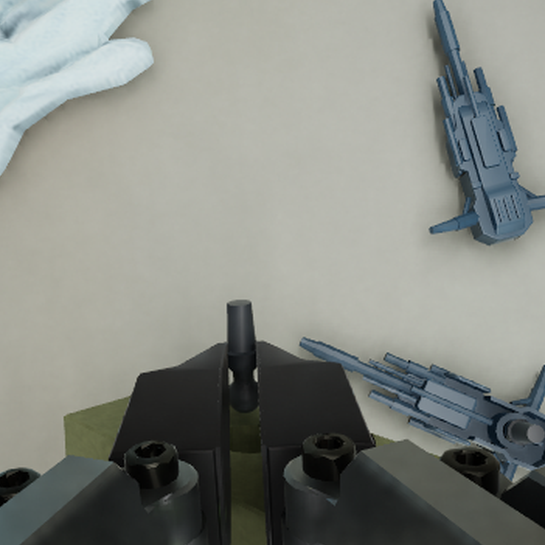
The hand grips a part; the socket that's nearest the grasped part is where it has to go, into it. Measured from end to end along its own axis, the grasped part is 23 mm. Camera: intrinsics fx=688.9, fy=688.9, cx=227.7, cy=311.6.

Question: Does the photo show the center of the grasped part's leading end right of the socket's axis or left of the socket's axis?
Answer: left
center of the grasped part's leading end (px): (245, 411)

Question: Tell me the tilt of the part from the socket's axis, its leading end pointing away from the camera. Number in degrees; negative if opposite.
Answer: 3

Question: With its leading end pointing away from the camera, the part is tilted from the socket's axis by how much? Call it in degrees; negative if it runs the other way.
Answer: 3

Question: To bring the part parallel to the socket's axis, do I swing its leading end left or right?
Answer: left

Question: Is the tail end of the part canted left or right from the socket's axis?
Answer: left
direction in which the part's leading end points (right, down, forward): [0.06, 0.96, 0.27]
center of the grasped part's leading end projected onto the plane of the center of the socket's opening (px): (245, 419)

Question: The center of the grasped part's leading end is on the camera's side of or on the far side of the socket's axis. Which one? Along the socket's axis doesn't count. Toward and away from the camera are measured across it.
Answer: far side

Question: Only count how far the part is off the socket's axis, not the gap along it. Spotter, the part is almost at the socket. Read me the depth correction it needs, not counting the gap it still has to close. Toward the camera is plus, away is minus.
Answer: +10 mm
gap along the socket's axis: 2 mm
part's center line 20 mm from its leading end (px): (240, 317)
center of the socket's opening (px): (249, 438)
